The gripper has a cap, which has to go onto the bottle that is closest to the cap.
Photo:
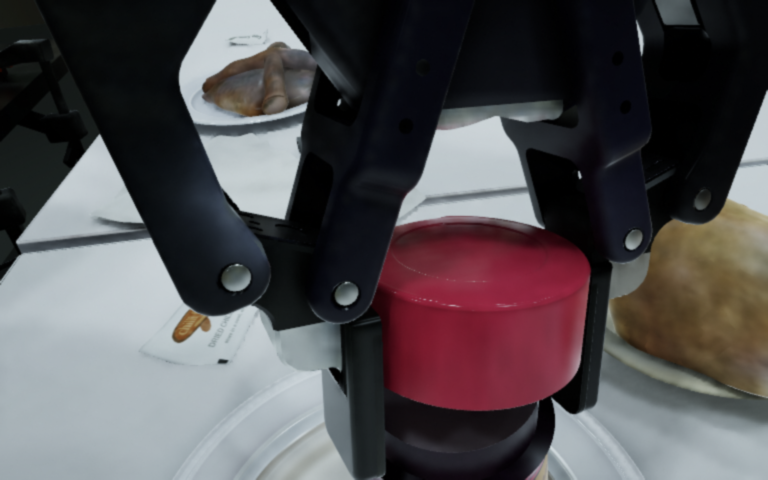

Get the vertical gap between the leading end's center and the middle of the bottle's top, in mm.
12.5
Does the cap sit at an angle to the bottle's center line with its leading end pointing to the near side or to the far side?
near side
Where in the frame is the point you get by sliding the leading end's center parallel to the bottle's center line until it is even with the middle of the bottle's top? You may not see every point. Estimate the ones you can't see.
(464, 380)
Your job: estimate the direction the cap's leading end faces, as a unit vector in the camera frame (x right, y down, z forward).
[0.01, 0.93, 0.36]
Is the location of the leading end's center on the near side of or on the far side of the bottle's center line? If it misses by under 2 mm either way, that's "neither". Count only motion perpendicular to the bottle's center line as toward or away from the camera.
neither
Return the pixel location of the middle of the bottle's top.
(449, 375)
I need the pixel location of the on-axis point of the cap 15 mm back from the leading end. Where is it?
(466, 280)
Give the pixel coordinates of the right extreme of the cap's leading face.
(578, 346)
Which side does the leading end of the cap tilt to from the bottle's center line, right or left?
left
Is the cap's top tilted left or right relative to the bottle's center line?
right
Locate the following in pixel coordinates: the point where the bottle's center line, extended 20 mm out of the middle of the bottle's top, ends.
(447, 312)
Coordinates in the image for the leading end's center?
(463, 341)
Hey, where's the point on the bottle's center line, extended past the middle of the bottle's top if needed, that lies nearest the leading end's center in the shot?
(447, 337)
